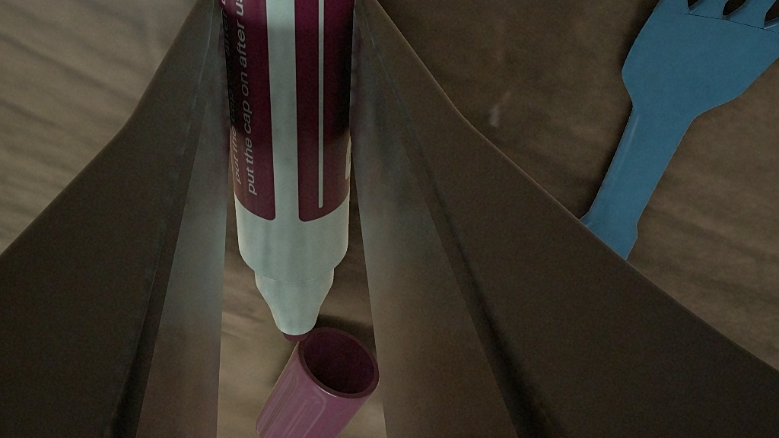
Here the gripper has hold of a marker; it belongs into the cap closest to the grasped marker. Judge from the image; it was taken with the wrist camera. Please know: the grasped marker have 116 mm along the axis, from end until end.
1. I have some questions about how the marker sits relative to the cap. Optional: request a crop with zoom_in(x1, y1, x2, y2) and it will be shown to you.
zoom_in(180, 78, 540, 438)
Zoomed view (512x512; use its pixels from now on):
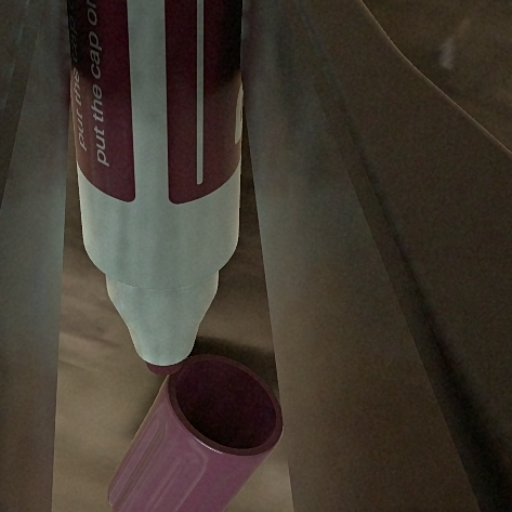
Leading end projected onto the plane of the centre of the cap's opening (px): [156, 381]
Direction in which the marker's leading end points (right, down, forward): [-0.06, 0.72, 0.69]

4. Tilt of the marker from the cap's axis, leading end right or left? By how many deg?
19° right

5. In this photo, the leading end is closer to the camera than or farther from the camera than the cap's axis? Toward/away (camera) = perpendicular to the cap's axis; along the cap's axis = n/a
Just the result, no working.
Closer

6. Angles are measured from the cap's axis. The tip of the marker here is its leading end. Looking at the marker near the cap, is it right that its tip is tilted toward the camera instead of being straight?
No

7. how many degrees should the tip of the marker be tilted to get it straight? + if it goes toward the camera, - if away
+15°
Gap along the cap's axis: 3 mm
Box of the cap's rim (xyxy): [175, 360, 276, 448]
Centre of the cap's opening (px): [226, 403]
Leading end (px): [164, 367]
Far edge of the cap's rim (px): [245, 371]
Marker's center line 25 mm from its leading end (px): [161, 228]
